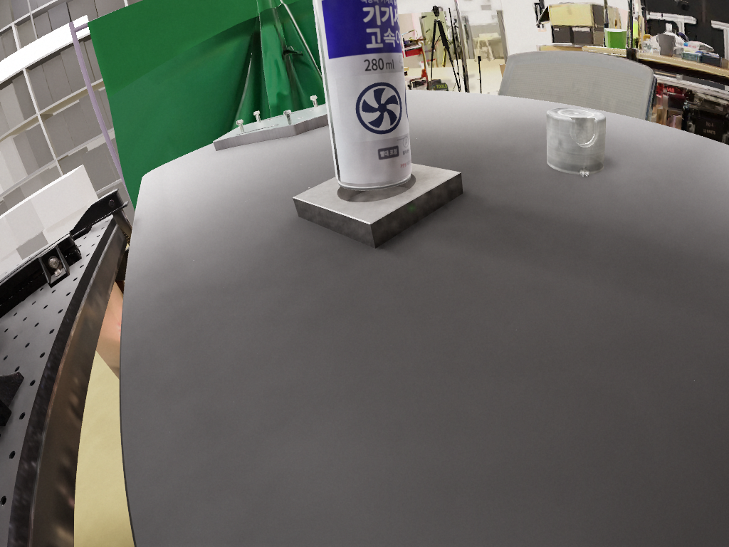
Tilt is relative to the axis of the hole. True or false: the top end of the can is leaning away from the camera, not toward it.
True

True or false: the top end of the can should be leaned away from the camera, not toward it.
False

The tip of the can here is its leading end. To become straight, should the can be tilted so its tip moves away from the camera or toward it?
It should be tilted so its tip moves away from the camera.

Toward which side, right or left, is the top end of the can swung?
right
